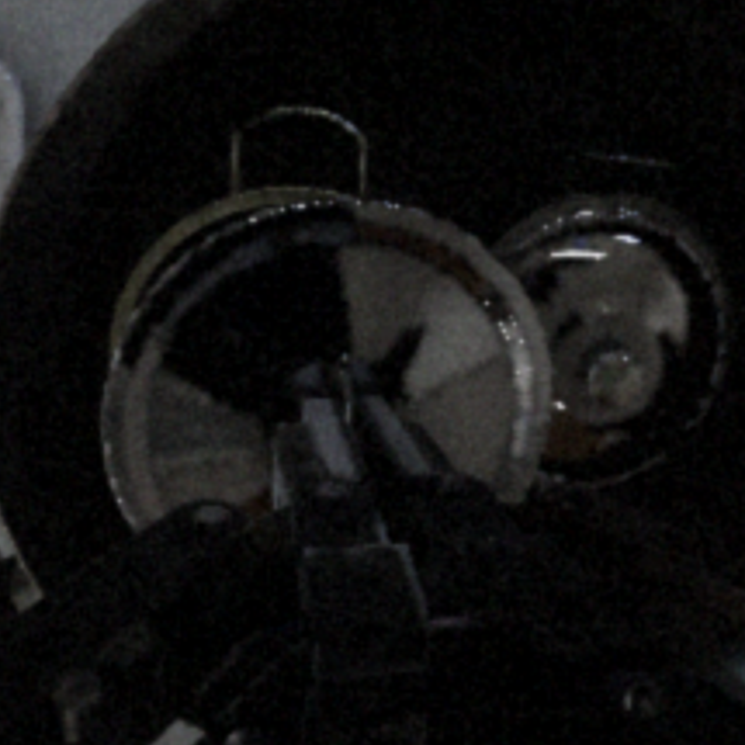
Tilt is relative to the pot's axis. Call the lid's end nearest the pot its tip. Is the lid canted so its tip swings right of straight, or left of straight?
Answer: Left
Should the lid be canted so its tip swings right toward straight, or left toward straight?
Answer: Right
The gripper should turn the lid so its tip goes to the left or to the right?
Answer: So the tip goes to the right.
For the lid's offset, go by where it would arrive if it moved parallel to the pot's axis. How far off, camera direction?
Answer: 5.4 mm too close to the camera.
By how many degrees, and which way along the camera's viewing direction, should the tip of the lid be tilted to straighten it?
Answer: 3° toward the camera
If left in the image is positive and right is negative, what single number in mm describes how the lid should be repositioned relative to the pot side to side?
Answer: +10.9 mm
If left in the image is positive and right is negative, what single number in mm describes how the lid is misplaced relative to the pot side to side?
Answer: -10.9 mm
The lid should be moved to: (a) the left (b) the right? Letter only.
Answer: a
